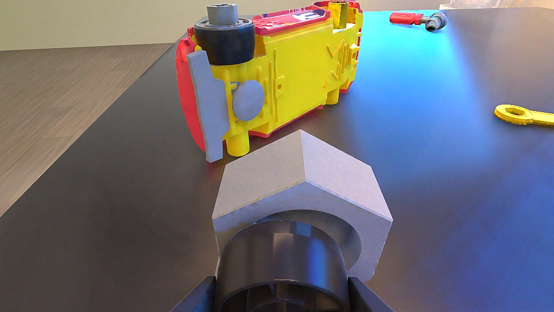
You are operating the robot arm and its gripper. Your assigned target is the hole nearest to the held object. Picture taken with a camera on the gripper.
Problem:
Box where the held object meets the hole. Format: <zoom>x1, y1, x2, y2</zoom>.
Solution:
<zoom>130, 42, 400, 312</zoom>
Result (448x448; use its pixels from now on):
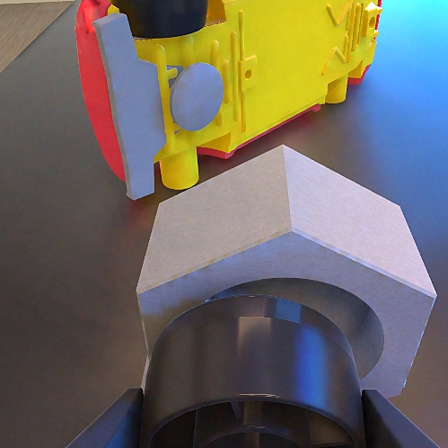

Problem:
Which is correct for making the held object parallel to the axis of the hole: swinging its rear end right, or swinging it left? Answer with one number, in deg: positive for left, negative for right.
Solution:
0

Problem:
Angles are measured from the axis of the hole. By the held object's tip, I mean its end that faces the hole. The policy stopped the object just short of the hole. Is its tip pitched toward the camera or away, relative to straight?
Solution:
Its tip is pitched away from the camera.

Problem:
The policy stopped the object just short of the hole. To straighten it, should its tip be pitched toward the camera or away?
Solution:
Its tip should be pitched toward the camera.
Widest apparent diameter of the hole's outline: 204 px
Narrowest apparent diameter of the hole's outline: 126 px
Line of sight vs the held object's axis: 53°
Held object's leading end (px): (251, 364)
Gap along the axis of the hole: 0.0042 m
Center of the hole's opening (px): (281, 348)
